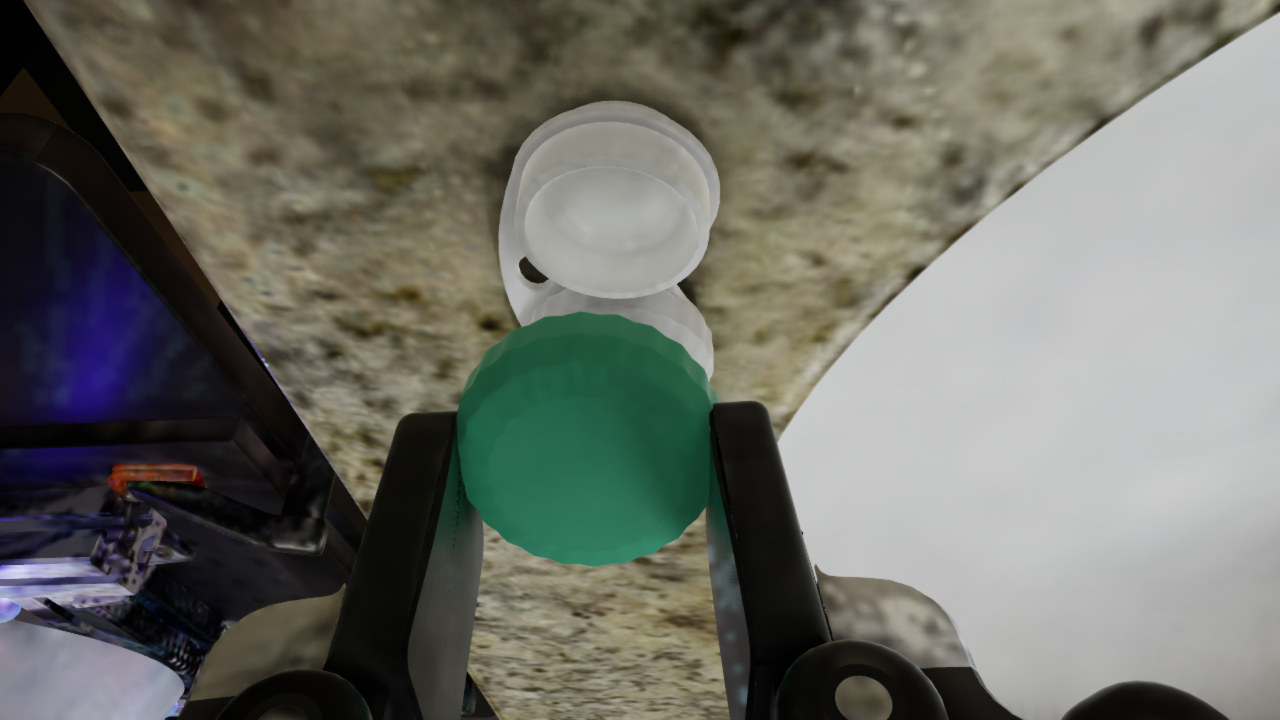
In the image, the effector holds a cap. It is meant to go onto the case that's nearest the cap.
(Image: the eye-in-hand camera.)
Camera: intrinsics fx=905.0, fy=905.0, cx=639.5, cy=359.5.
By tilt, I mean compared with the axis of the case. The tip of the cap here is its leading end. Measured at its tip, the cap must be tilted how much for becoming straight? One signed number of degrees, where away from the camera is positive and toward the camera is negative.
-22°
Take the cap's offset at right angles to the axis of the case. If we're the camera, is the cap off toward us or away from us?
away from us
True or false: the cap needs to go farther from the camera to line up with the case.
False
